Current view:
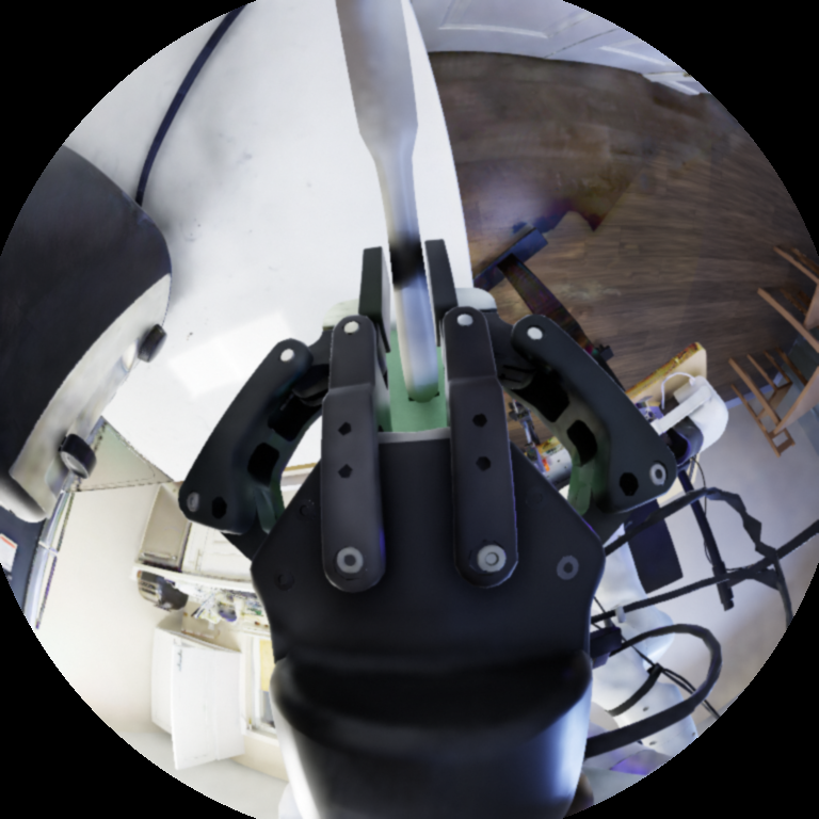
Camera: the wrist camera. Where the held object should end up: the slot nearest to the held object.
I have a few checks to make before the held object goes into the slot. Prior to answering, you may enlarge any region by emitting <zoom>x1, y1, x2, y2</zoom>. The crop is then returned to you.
<zoom>360, 320, 500, 460</zoom>
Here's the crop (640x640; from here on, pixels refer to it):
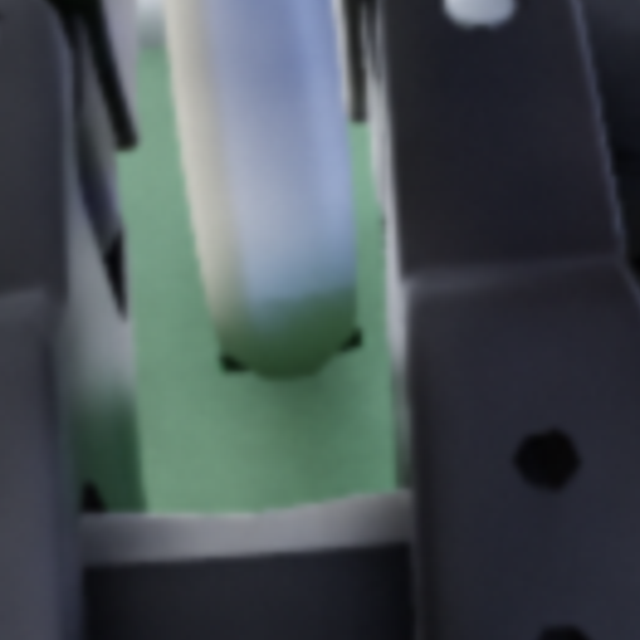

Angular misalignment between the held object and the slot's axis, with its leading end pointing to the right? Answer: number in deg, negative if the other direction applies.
-6

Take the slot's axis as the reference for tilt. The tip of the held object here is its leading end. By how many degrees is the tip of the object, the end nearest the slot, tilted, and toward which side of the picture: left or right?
6° to the left

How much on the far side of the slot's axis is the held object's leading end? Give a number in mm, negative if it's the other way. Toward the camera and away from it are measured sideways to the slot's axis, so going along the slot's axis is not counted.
-5.4

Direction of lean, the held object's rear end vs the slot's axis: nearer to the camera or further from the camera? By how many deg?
nearer, 1°

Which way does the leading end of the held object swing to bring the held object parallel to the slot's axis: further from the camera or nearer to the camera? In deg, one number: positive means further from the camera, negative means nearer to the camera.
-1
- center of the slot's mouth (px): [290, 353]
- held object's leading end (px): [290, 372]
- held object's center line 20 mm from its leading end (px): [276, 248]
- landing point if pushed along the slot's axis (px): [293, 385]
